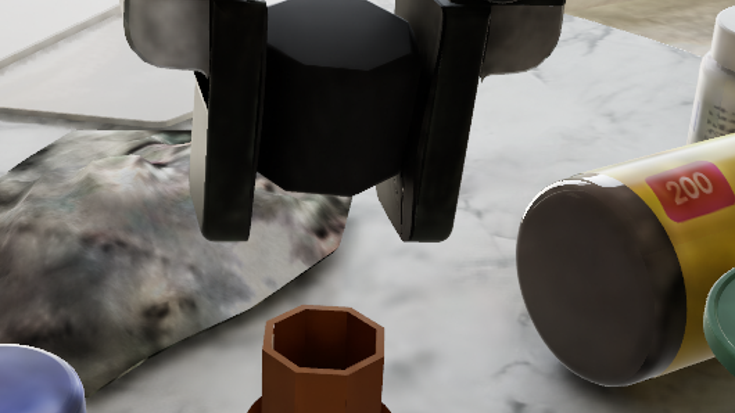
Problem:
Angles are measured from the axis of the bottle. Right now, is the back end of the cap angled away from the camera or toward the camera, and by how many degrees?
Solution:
Toward the camera, 6 degrees
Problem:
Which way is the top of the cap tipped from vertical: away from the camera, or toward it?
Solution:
toward
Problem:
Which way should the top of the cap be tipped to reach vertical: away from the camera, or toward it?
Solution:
away
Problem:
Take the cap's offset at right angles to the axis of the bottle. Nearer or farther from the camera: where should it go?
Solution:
farther
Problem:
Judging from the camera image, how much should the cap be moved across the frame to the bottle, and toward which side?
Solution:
2.1 mm toward the right
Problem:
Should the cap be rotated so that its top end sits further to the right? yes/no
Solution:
no
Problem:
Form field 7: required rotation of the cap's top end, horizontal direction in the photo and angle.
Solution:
Left, 5°
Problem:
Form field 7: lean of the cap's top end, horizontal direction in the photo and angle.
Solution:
Right, 5°
